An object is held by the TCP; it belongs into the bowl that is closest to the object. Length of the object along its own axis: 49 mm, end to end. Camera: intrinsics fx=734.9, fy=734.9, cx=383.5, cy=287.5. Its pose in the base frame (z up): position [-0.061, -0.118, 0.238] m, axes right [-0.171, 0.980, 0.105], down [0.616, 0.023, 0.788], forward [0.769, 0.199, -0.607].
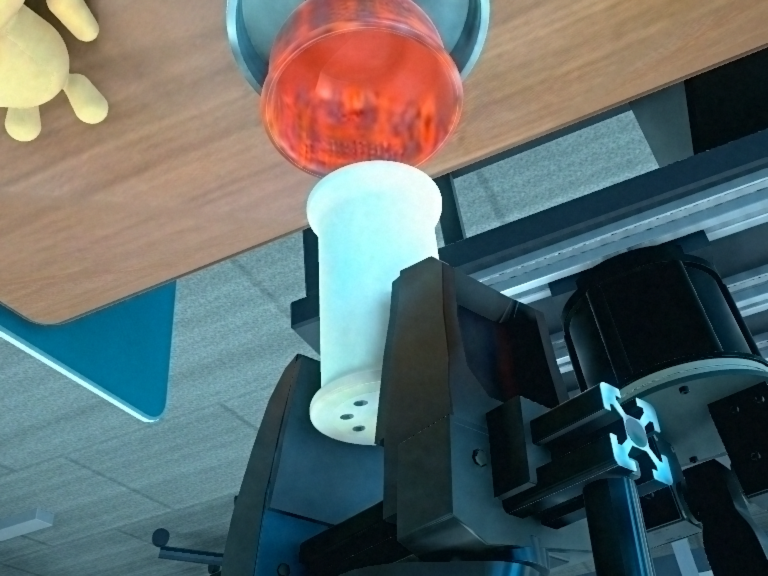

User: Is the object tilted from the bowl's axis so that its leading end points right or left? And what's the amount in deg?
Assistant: 2.4° right
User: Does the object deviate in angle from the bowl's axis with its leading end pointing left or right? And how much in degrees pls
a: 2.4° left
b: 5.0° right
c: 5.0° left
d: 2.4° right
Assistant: d
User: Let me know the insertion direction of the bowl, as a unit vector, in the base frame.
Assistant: [0.00, 0.00, -1.00]
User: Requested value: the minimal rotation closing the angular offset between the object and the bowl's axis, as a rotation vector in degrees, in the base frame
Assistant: [-1, -4, 0]
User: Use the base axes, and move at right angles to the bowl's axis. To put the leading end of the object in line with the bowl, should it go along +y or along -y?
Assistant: -y
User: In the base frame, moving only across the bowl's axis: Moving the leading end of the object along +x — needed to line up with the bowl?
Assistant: no
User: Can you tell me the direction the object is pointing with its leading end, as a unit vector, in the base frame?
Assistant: [-0.08, 0.02, -1.00]
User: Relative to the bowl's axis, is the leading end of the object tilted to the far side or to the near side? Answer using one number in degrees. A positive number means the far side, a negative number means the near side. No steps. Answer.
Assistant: -3.8
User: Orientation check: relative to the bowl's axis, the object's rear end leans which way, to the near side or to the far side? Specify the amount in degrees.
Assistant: 3.8° to the far side
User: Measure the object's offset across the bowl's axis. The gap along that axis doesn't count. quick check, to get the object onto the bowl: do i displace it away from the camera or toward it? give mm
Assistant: toward the camera, 5.3 mm
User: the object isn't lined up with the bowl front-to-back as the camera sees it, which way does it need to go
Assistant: forward, toward the camera
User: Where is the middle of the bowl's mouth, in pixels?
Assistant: (363, 112)
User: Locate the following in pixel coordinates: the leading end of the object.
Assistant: (374, 206)
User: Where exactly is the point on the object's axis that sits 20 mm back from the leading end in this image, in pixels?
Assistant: (380, 282)
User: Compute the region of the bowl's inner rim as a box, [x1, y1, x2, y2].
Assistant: [271, 31, 454, 179]
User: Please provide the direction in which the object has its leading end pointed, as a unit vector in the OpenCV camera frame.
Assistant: [-0.07, -0.83, 0.55]
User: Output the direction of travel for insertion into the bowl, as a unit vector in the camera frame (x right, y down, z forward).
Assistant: [-0.10, -0.79, 0.61]
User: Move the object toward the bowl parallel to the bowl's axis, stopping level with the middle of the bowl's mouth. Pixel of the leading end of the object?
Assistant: (364, 130)
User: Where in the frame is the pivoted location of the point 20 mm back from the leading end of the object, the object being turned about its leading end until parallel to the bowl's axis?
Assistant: (383, 278)
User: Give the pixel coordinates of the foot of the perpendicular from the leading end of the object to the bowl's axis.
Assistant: (373, 189)
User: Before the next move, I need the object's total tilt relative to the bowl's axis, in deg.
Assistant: 4.5
